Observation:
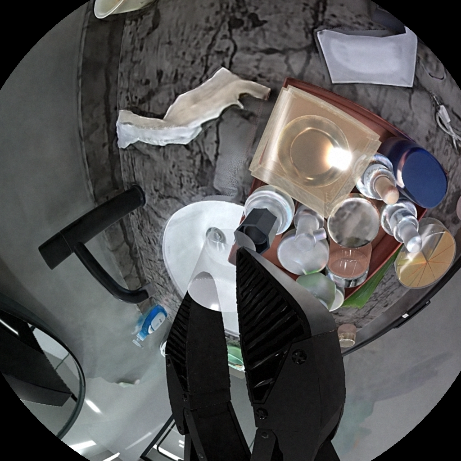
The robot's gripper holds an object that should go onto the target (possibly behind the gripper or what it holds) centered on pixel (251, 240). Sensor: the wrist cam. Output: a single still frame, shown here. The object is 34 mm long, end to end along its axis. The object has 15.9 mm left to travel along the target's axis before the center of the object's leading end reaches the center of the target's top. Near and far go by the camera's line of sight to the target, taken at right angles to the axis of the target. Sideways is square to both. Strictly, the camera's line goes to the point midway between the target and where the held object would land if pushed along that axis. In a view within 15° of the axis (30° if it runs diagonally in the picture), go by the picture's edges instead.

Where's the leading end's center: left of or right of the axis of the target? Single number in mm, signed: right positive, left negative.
-8.1
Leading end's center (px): [229, 249]
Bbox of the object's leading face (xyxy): [204, 228, 255, 266]
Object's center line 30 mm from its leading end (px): [219, 290]
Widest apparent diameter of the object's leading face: 52 px
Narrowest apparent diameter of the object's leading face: 37 px
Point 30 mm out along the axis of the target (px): [231, 271]
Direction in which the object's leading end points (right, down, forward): [0.16, -0.61, 0.78]
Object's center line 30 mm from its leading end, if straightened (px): [203, 284]
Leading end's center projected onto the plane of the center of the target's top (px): [240, 235]
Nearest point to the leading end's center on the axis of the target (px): [242, 255]
